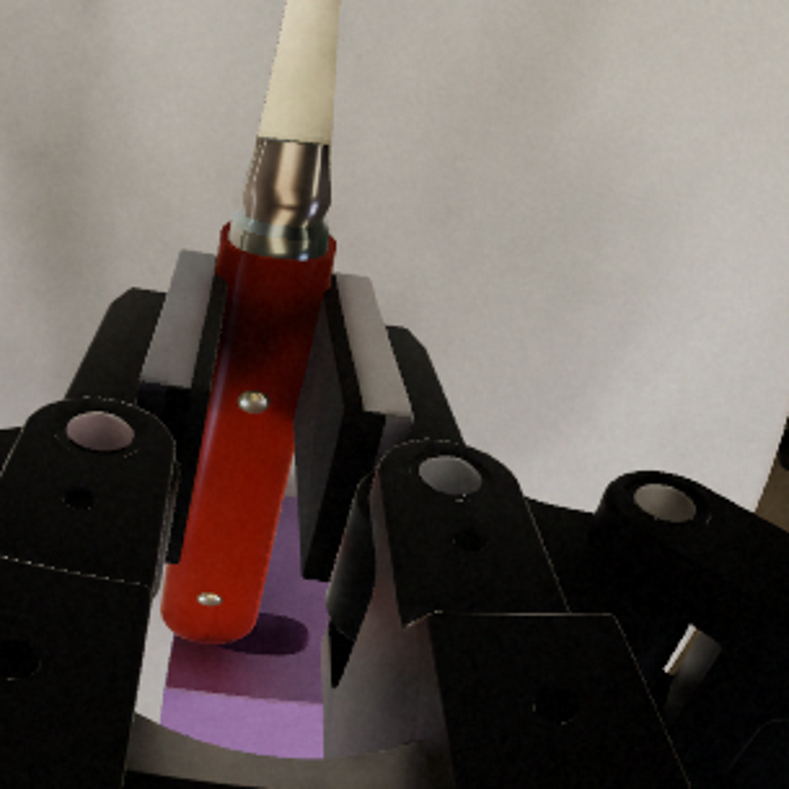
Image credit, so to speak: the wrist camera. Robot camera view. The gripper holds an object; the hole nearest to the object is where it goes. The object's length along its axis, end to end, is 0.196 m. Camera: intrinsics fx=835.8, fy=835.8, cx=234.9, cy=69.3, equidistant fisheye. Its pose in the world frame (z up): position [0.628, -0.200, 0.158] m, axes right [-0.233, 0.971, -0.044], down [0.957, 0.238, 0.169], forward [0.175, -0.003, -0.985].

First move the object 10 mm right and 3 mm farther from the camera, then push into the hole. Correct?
No. Swing the object's back end 11° farther from the camera, pivoting on its leading end. Then make that move, and slide it straight in.
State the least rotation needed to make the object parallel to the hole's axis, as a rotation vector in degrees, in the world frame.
[1, -11, -1]
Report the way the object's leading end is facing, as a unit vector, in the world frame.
[0.98, 0.12, -0.18]
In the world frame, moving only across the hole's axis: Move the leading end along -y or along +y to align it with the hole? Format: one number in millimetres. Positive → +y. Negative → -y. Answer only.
10
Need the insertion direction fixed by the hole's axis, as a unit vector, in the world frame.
[0.99, 0.11, 0.00]
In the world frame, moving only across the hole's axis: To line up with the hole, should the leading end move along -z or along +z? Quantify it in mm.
2 mm -z
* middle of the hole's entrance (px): (257, 633)
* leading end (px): (204, 633)
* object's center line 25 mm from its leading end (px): (216, 561)
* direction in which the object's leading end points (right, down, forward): [-0.10, 0.93, 0.35]
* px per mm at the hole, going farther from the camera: 3.7
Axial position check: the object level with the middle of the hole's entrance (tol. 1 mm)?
yes
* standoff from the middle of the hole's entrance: 1 mm
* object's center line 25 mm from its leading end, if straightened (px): (220, 542)
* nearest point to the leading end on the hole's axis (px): (258, 631)
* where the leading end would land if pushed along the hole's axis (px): (204, 635)
